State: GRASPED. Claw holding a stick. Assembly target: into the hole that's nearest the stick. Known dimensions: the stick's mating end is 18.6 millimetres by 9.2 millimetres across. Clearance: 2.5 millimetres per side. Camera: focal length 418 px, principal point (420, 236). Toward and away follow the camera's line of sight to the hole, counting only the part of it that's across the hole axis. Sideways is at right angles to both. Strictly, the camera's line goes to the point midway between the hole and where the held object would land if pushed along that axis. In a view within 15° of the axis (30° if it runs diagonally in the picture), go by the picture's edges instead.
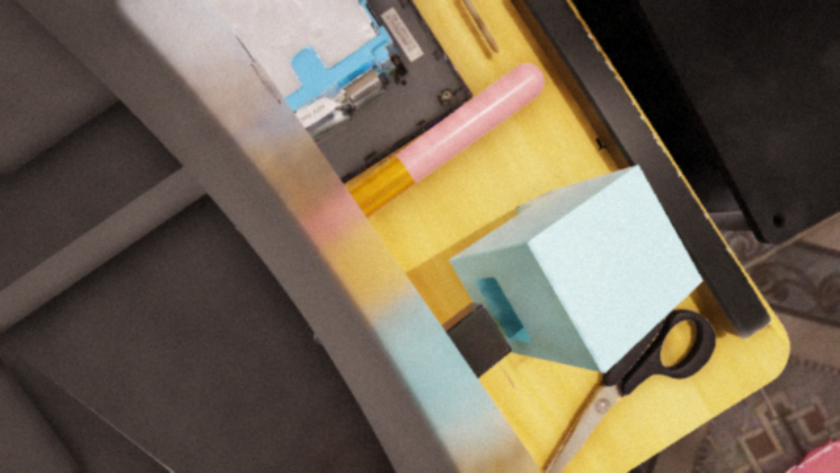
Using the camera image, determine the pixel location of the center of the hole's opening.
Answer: (502, 309)
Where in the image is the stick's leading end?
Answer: (493, 324)
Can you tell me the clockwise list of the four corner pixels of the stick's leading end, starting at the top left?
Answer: (473, 300), (482, 303), (513, 350), (502, 344)
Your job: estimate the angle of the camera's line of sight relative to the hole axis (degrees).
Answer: 66 degrees
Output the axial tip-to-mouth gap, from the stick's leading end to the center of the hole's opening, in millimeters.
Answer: 4 mm
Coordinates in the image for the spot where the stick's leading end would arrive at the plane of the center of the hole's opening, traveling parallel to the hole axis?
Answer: (501, 318)
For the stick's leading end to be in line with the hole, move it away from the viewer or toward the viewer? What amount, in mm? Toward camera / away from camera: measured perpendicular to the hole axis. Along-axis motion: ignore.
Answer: Toward, 5 mm
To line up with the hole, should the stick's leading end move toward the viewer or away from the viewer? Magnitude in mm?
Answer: Toward, 5 mm
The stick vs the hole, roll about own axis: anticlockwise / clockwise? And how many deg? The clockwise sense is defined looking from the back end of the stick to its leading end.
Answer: Clockwise, 1 degree
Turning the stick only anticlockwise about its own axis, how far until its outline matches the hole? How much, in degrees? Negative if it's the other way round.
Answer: 1
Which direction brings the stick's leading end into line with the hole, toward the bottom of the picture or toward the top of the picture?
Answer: Up
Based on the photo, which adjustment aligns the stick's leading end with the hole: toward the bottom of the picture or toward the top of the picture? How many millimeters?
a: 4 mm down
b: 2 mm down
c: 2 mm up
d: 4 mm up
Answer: c
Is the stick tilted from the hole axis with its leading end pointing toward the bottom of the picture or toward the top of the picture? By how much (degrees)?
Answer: 0 degrees
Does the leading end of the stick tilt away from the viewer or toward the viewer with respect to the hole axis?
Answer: Toward
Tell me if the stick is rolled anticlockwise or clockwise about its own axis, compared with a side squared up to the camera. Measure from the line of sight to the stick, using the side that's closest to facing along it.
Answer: Clockwise
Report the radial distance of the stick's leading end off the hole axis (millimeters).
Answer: 5 mm
